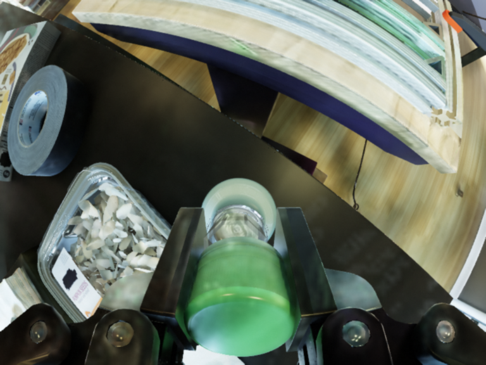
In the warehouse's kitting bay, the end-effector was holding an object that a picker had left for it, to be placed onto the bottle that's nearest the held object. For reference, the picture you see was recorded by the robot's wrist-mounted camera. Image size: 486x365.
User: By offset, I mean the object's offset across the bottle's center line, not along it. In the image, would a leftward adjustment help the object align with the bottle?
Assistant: Yes
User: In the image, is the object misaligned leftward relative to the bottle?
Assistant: No
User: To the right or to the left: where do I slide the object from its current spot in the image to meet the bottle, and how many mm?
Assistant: To the left, 2 mm
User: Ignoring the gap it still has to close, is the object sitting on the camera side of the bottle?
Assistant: No
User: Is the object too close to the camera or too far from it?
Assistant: Too far
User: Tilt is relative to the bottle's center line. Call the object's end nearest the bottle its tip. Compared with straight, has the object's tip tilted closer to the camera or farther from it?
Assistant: Closer to the camera.
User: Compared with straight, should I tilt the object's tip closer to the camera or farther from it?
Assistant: Farther from the camera.
